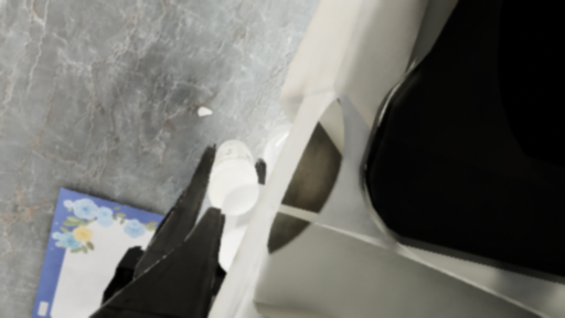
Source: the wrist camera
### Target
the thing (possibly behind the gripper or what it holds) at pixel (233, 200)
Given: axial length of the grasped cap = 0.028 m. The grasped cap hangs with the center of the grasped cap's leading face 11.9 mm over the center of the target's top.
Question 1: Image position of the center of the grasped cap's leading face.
[251, 209]

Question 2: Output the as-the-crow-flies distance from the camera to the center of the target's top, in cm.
15.6 cm

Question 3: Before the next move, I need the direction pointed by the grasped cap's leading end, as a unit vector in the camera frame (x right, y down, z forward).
[-0.09, -0.42, 0.90]

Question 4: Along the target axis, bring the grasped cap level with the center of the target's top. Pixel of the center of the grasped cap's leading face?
[251, 196]

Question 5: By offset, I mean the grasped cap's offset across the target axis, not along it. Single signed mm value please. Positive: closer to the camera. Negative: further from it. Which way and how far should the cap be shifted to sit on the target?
-2

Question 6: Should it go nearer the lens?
No

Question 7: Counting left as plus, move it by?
8 mm

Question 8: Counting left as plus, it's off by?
-8 mm
